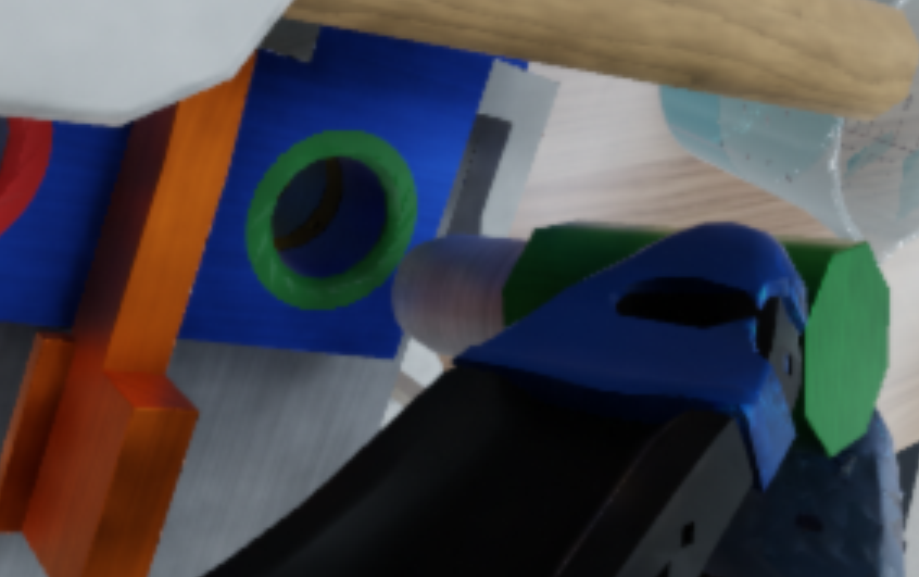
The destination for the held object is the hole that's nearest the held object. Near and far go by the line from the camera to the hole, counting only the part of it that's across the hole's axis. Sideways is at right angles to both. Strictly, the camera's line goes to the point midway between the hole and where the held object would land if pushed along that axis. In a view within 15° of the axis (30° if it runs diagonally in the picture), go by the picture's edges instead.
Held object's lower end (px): (428, 291)
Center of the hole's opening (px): (335, 221)
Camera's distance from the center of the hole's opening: 16.0 cm
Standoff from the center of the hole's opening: 12.6 mm
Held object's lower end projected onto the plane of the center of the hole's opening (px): (382, 262)

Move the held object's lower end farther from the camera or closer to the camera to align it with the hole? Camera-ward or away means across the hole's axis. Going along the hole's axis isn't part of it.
Closer

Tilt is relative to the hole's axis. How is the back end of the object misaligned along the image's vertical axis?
Tilted up

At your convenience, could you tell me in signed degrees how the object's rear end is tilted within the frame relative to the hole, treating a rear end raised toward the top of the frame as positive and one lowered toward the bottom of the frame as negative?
+17°

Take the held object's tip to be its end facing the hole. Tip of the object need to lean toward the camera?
No
